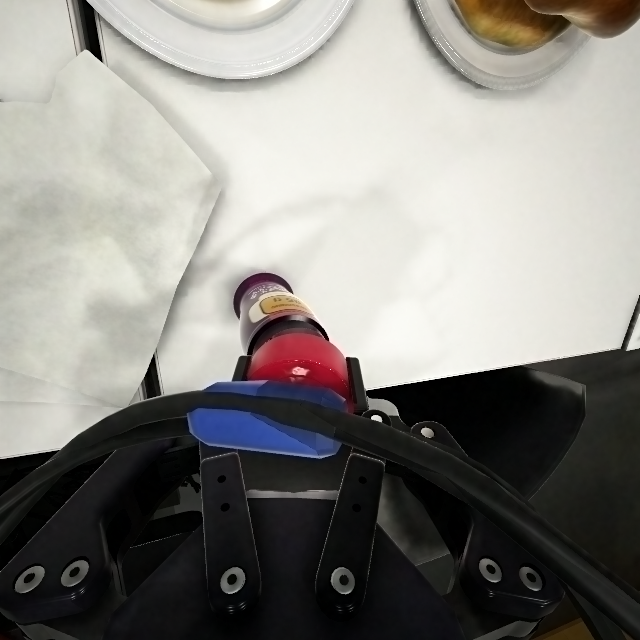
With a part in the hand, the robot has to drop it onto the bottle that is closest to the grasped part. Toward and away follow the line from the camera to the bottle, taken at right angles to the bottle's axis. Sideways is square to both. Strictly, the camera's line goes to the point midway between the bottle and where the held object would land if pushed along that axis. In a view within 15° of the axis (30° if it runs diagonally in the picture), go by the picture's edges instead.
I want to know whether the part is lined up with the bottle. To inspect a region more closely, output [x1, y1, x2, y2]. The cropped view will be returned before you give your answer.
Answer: [220, 280, 380, 440]
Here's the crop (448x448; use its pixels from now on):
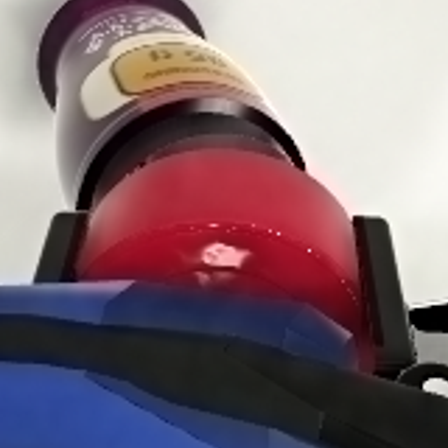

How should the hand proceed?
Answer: Swing the part's tail end 19° right and 2° towards the camera, pivoting on its leading end. Then guide it straight on.

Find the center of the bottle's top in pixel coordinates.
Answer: (209, 236)

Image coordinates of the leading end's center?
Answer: (222, 263)

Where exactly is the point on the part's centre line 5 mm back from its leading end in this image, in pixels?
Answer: (221, 281)

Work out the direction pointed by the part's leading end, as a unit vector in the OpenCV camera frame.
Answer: [-0.01, -0.51, 0.86]

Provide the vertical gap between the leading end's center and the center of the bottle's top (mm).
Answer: 10.0 mm

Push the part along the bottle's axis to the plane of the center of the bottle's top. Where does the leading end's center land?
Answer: (209, 237)

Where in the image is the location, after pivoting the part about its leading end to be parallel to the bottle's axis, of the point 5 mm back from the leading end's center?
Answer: (229, 277)
